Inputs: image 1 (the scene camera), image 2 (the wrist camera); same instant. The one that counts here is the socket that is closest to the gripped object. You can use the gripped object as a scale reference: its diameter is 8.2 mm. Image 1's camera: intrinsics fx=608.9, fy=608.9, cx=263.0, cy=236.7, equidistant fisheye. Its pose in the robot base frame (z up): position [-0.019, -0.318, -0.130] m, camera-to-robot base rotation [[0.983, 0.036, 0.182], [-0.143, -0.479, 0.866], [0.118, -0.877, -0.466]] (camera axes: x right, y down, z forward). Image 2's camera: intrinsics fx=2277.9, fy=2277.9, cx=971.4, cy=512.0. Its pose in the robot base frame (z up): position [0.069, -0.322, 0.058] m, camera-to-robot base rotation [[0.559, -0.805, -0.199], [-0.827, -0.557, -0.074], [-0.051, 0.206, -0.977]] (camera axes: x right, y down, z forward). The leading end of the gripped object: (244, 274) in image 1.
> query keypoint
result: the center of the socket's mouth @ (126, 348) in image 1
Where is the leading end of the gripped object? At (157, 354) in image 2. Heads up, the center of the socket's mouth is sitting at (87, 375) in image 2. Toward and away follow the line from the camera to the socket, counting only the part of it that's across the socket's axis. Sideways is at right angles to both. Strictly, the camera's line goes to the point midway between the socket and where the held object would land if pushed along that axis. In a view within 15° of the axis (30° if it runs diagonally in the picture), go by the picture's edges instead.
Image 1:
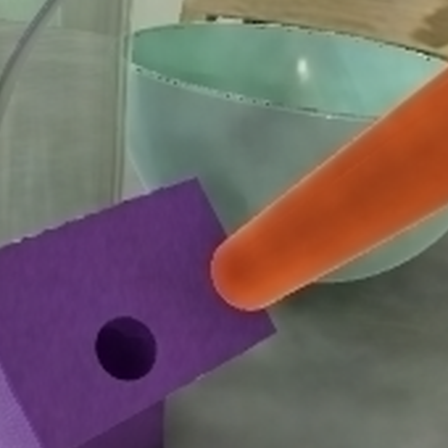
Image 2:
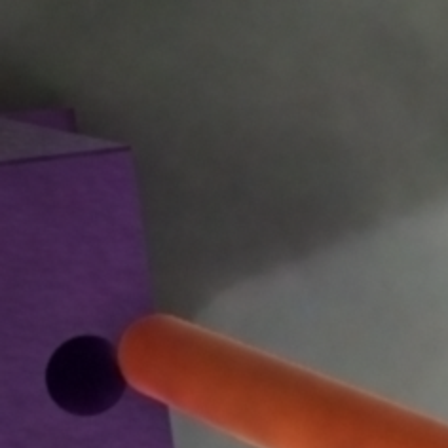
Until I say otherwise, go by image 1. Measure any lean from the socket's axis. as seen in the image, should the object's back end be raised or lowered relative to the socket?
it should be lowered.

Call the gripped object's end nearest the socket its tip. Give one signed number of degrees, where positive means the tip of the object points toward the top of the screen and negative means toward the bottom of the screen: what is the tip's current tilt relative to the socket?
-1.7
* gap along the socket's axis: 24.5 mm
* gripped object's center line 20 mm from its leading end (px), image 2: (234, 387)
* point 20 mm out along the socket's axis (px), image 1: (185, 315)
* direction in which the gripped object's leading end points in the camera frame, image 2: [-0.63, -0.21, 0.75]
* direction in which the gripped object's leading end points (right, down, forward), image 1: [-0.50, 0.36, 0.79]
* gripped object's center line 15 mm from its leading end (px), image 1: (324, 221)

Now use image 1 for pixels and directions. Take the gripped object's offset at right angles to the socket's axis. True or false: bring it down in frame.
True

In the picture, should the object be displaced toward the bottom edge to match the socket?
Yes
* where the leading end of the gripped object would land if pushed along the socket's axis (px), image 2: (69, 320)

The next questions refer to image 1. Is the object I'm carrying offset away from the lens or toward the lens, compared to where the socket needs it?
It's offset away from the lens.

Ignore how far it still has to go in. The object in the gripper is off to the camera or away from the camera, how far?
Away from the camera, 6.4 mm.
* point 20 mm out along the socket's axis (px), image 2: (158, 406)
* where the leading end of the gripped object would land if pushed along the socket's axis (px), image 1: (160, 323)
